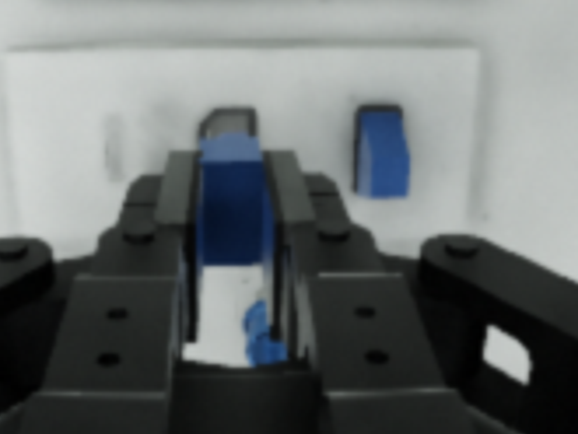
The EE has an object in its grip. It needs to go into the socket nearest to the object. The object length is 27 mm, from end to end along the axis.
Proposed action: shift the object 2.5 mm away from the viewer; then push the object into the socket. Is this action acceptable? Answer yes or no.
No. Swing the object's back end 3.3° away from the viewer, pivoting on its leading end. Then make that move, and guide it straight in.
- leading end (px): (229, 171)
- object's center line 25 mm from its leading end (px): (231, 210)
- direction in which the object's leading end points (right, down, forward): [0.06, -0.23, 0.97]

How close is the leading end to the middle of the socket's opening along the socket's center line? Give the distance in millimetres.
Hard to tell from this far: roughly 3 to 23 mm. A closer look would settle it.
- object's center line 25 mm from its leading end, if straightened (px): (229, 217)
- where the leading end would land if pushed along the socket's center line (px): (229, 142)
